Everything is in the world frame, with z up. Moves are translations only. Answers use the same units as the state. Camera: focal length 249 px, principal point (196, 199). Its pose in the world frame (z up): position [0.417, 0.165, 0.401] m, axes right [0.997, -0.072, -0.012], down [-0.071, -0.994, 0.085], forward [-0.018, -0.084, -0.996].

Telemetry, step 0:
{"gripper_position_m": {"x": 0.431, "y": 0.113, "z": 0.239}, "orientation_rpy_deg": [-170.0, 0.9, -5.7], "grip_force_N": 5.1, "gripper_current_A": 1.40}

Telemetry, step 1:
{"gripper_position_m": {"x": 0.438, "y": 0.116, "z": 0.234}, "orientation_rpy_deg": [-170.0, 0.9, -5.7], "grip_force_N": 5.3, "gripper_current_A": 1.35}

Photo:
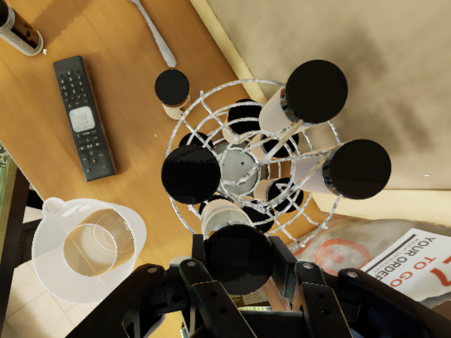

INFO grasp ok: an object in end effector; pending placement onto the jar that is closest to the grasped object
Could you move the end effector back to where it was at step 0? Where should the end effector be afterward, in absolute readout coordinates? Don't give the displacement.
{"x": 0.431, "y": 0.113, "z": 0.239}
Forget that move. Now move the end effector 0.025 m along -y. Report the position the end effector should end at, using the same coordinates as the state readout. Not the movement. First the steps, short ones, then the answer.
Now at {"x": 0.438, "y": 0.116, "z": 0.234}
Move by {"x": 0.000, "y": -0.025, "z": 0.000}
x: 0.438 + 0.000 = 0.438
y: 0.116 - 0.025 = 0.091
z: 0.234 + 0.000 = 0.234
Answer: {"x": 0.438, "y": 0.091, "z": 0.234}
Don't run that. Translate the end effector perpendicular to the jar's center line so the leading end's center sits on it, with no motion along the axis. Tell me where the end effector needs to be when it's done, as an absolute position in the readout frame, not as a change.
{"x": 0.438, "y": 0.122, "z": 0.234}
